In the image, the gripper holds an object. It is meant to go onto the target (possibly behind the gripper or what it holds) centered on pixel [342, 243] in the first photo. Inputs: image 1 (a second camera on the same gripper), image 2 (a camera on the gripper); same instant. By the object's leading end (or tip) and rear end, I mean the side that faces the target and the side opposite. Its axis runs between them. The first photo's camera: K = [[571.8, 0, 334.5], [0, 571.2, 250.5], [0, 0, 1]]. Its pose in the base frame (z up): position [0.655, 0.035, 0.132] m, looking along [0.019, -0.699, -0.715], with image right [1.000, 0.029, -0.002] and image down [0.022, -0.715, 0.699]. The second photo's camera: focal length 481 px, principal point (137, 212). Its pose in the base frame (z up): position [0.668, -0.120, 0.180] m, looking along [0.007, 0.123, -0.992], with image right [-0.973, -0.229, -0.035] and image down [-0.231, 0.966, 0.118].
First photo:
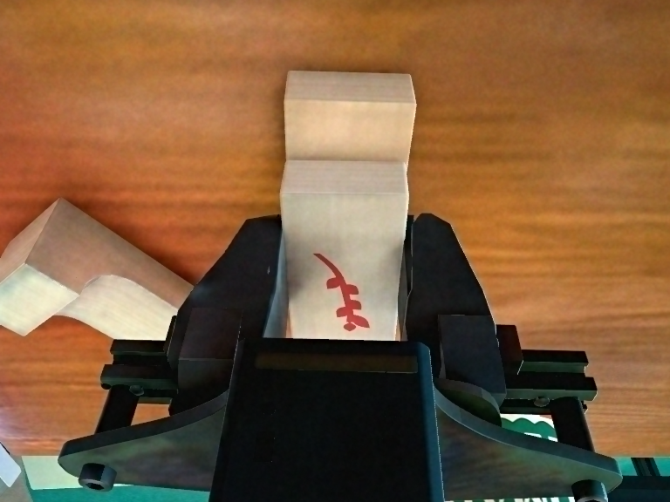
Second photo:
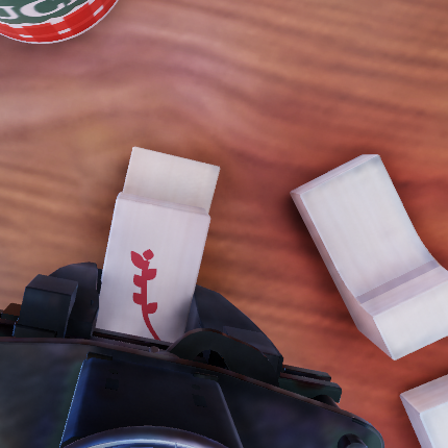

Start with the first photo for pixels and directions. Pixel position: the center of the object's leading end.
(344, 252)
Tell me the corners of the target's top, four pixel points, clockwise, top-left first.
(282, 98), (418, 102), (383, 340), (291, 339)
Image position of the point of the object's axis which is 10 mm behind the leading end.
(343, 277)
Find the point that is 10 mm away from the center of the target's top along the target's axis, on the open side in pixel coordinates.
(343, 268)
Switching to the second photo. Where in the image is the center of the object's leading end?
(144, 285)
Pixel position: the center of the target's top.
(146, 281)
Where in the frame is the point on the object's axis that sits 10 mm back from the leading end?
(144, 295)
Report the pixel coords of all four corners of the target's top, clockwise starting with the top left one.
(132, 144), (221, 166), (159, 410), (75, 389)
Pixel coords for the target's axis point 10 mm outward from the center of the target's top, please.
(145, 289)
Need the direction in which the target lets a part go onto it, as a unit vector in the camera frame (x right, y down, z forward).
[0.03, -0.12, 0.99]
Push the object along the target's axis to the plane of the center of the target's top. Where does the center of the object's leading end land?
(145, 282)
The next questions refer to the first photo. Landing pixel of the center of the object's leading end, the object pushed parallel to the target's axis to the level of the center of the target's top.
(344, 242)
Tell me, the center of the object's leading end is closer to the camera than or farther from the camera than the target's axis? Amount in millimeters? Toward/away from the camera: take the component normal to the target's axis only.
0.2 mm closer
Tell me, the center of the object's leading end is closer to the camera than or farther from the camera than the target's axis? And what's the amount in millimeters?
0.2 mm closer
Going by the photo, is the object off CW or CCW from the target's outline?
It's off 2.1° CCW.
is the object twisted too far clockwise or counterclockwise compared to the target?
counterclockwise
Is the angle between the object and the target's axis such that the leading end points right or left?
right
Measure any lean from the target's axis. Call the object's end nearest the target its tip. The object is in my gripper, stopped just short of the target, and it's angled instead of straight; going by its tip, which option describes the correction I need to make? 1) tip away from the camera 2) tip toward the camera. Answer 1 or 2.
2
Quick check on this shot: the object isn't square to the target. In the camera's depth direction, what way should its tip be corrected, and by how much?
Toward the camera, 3.2°
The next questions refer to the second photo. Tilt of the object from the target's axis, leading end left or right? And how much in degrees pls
1.3° left
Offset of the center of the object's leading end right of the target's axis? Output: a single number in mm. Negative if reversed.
-0.5
